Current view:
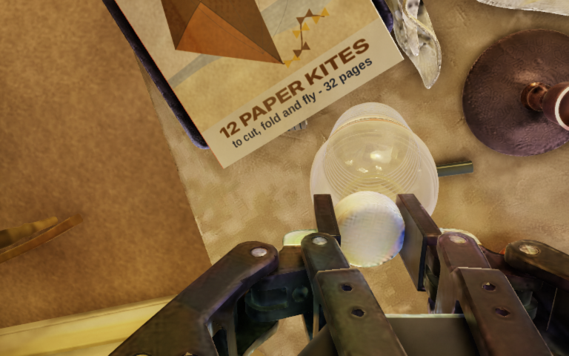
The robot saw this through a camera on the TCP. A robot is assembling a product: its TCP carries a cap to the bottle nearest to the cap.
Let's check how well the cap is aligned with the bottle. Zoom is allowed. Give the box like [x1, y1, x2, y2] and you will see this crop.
[310, 150, 450, 290]
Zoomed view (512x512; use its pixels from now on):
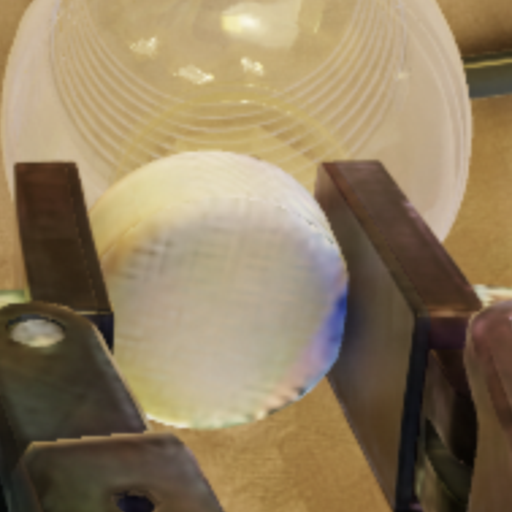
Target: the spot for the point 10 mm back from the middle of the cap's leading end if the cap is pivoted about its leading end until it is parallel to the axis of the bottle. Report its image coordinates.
(199, 304)
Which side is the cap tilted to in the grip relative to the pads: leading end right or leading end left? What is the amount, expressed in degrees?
0 degrees
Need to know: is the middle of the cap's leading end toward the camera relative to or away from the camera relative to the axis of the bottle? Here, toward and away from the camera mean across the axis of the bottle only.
Away
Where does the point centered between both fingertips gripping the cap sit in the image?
(193, 241)
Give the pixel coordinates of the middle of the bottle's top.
(234, 242)
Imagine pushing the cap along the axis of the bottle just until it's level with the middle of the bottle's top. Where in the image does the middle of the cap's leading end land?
(199, 248)
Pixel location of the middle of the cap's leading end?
(199, 269)
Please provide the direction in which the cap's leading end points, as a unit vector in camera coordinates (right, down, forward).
[0.00, -0.41, 0.91]
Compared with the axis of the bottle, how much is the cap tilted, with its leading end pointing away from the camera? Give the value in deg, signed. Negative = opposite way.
-10
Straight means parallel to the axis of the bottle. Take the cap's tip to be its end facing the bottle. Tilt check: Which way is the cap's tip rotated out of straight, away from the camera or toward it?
The tip is rotated 10° toward the camera.
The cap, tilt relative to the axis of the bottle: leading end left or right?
Left
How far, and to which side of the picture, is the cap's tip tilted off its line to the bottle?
10° to the left
